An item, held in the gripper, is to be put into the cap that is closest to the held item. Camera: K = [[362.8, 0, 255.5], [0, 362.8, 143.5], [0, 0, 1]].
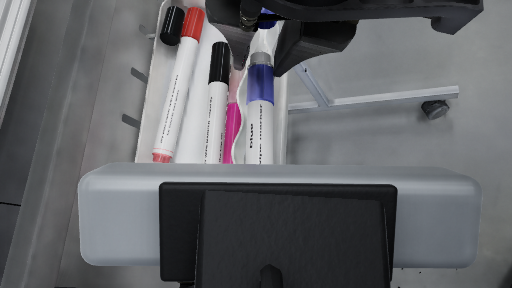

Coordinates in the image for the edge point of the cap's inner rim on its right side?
x=274, y=22

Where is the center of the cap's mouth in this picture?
x=263, y=21

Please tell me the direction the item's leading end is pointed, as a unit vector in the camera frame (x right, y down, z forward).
[0.02, -0.95, 0.30]

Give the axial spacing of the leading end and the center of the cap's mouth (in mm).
22.0 mm

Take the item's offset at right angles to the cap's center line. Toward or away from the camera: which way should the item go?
Toward the camera

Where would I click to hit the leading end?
x=260, y=50

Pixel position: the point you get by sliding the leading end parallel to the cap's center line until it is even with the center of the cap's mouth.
x=263, y=24

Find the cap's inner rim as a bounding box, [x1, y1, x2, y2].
[252, 13, 274, 29]

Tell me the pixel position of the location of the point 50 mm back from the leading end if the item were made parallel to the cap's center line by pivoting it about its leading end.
x=252, y=117

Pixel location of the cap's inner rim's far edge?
x=262, y=29

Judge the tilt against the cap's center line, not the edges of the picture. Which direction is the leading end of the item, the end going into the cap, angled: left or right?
left

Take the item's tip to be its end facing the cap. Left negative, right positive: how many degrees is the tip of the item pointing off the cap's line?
-5°

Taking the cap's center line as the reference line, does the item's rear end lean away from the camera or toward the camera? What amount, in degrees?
Away, 7°

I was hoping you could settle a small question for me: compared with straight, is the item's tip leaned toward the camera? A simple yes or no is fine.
Yes

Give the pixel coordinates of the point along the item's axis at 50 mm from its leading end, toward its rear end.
x=259, y=122
